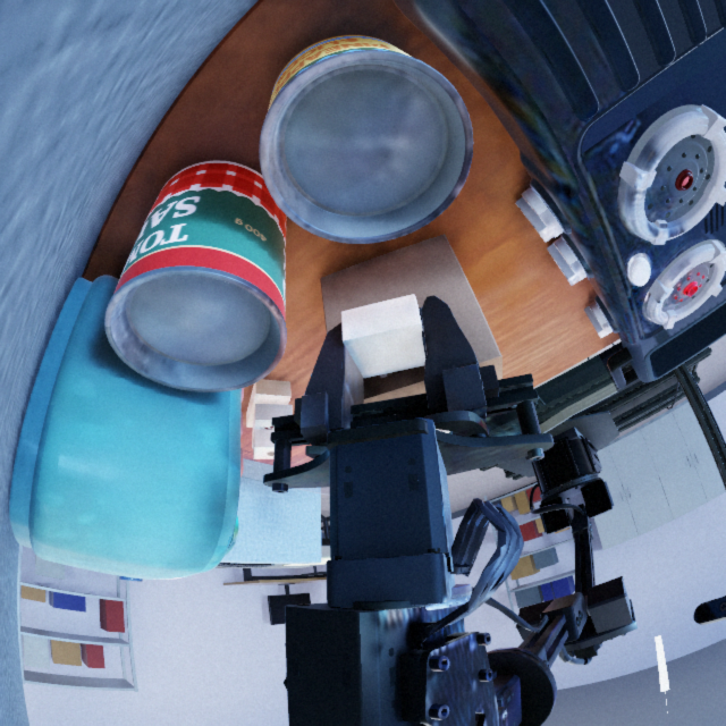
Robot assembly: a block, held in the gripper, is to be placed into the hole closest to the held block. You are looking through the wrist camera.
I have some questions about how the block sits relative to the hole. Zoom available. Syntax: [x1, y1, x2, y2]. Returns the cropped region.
[280, 280, 470, 470]
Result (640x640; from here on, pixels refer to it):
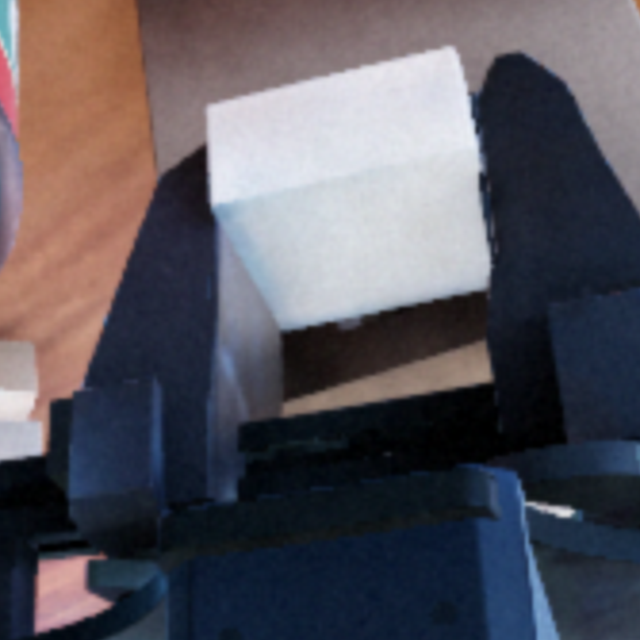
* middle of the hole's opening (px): [440, 245]
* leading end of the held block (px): [388, 260]
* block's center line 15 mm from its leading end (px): [362, 195]
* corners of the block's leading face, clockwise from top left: [273, 237], [492, 188], [511, 284], [281, 333]
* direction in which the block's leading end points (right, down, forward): [0.28, 0.52, 0.81]
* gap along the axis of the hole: 0.002 m
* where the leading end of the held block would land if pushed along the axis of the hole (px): [392, 268]
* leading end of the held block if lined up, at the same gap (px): [436, 236]
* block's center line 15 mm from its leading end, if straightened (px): [356, 198]
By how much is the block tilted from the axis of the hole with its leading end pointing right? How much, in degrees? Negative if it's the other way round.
-3
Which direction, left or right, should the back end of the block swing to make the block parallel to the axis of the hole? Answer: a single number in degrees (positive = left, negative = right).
+3
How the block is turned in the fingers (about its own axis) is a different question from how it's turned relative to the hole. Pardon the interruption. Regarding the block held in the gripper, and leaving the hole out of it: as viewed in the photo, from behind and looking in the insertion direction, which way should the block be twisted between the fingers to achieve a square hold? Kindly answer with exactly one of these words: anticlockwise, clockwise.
clockwise
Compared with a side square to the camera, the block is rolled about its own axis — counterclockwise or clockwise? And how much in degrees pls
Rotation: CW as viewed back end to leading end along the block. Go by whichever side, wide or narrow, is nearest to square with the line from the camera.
11° clockwise
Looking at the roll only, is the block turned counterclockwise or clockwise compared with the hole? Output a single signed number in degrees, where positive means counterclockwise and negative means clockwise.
-5
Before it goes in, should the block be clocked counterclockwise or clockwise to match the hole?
counterclockwise
